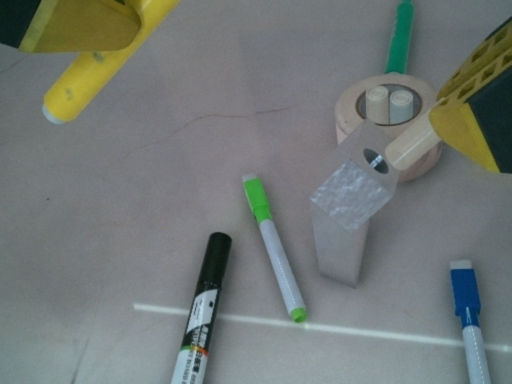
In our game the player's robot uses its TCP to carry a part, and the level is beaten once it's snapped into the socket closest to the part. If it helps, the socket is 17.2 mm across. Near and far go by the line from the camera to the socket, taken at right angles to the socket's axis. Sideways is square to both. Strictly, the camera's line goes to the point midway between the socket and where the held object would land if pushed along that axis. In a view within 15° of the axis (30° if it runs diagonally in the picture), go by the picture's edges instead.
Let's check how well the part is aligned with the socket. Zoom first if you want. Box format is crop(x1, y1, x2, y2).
crop(330, 100, 440, 210)
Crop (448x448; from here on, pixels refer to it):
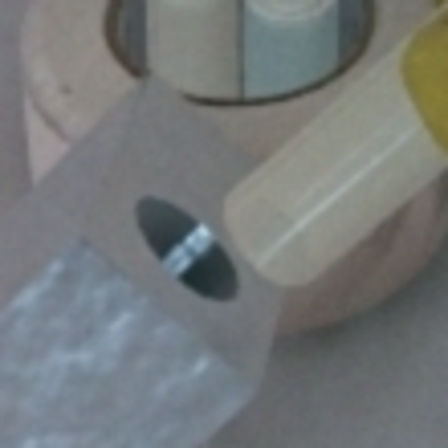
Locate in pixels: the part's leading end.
(270, 237)
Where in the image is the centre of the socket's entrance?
(187, 249)
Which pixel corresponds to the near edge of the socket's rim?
(166, 268)
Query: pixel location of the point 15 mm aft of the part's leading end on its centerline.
(349, 169)
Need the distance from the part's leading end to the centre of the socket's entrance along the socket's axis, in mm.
7.7
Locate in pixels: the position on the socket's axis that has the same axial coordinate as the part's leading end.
(229, 210)
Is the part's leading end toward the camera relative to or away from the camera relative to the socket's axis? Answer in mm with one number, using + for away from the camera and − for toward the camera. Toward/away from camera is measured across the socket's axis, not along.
3.4
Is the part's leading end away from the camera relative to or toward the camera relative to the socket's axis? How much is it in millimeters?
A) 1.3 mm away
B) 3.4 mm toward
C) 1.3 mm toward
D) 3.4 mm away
D
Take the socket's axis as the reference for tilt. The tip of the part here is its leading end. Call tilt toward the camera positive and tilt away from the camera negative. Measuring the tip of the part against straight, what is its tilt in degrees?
-11°
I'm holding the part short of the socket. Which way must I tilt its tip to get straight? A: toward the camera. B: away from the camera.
A
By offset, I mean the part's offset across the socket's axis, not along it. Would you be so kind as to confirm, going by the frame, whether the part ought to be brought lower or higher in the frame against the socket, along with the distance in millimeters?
Higher, 6.0 mm
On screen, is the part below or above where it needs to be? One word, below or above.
below
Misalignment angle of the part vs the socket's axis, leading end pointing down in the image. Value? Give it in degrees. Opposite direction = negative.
-2
